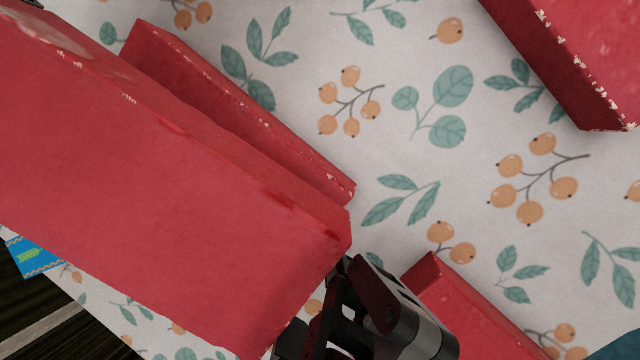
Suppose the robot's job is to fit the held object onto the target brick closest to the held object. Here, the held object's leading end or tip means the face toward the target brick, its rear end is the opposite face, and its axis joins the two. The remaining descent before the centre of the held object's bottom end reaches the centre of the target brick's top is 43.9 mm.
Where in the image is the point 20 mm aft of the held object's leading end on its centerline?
[156, 191]
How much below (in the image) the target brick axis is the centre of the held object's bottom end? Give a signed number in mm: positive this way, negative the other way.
14.0
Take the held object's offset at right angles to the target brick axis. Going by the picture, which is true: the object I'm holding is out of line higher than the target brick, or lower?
lower
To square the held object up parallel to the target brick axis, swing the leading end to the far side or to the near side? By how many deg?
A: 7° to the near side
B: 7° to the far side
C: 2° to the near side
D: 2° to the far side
A
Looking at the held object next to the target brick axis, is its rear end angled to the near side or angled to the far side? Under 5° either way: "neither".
Near side
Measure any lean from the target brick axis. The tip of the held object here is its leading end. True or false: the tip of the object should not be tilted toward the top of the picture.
True
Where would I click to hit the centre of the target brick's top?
[208, 157]
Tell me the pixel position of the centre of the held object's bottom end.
[173, 182]
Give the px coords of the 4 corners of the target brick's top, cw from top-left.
[136, 14], [354, 195], [274, 287], [83, 124]
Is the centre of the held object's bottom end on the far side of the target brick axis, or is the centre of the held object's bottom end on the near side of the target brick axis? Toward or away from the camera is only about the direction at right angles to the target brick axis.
Far side
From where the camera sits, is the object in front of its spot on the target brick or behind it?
behind
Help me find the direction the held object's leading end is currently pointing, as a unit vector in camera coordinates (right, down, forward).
[0.06, -0.27, 0.96]
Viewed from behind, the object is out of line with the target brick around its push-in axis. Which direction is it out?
Counterclockwise
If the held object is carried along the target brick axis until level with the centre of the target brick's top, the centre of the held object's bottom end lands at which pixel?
[208, 173]
